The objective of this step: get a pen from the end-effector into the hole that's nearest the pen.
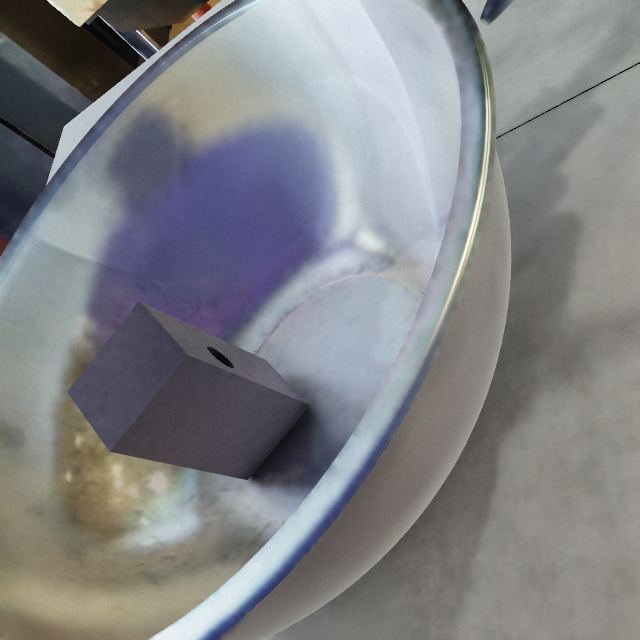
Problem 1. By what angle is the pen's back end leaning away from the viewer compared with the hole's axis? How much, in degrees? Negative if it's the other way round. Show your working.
If it were straight, the pen would be seen about 109° from end-on
It's seen about 106° from end-on
Its back end leans 109 - 106 = 3° toward the viewer, so its leading end points away from the viewer
Answer: -3

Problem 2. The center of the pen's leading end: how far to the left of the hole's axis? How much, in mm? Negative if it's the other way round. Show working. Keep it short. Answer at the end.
Leading end at [484, 21], hole at [220, 357]
Gap along the axis ≈ 112.5 mm
Pushed straight in, it lands at [214, 355]
Its miss has a component of 6.1 px to the left
Scale that way ≈ 3.67 px/mm
Offset = 6.1 / 3.67 = 1.7 mm
Answer: 1.7
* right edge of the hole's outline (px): [233, 367]
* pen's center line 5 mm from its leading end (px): [495, 5]
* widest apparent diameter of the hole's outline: 34 px
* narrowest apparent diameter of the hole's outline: 7 px
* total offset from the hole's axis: 4.0 mm
